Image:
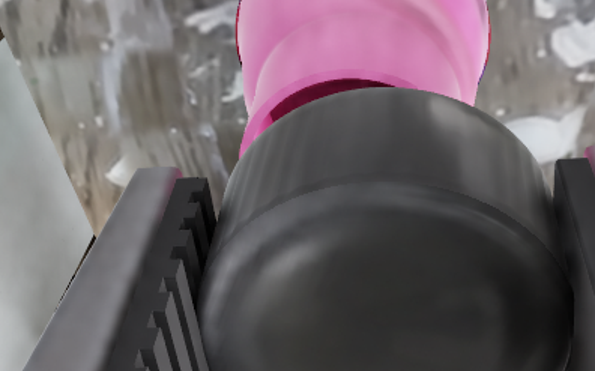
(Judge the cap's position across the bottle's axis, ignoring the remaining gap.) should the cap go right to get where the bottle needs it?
no
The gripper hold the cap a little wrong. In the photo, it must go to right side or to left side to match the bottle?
Left side
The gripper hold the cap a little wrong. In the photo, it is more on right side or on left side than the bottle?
Right side
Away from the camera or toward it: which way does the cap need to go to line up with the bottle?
away
